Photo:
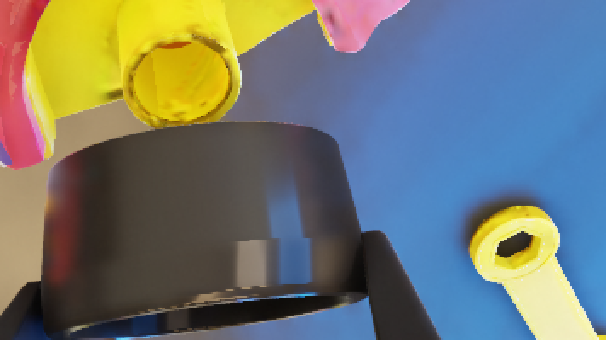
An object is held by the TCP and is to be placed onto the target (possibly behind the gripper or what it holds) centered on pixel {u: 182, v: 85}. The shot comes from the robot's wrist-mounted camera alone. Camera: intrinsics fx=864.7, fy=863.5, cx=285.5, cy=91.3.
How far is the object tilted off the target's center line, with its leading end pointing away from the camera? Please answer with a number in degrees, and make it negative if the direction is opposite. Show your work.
If it were straight, the object would be seen about 38° from end-on
It's seen about 75° from end-on
Its back end leans 75 - 38 = 37° farther from the camera, so its leading end points closer to the camera
=> -37
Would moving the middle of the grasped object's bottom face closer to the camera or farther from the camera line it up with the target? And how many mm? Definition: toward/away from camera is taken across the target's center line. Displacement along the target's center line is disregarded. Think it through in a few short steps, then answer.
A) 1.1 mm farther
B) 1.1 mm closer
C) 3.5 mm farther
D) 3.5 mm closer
Leading end at (196, 165), target at (182, 85)
Gap along the axis ≈ 17.7 mm
Pushed straight on, it lands at (185, 102)
Its miss has a component of 17.3 px farther from the camera
Scale that way ≈ 4.94 px/mm
Offset = 17.3 / 4.94 = 3.5 mm
=> D
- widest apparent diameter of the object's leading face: 294 px
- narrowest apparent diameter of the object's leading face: 74 px
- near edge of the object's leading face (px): (180, 124)
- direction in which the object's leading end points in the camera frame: [-0.13, -0.94, 0.32]
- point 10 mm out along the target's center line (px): (188, 118)
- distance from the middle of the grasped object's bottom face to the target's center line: 3.5 mm
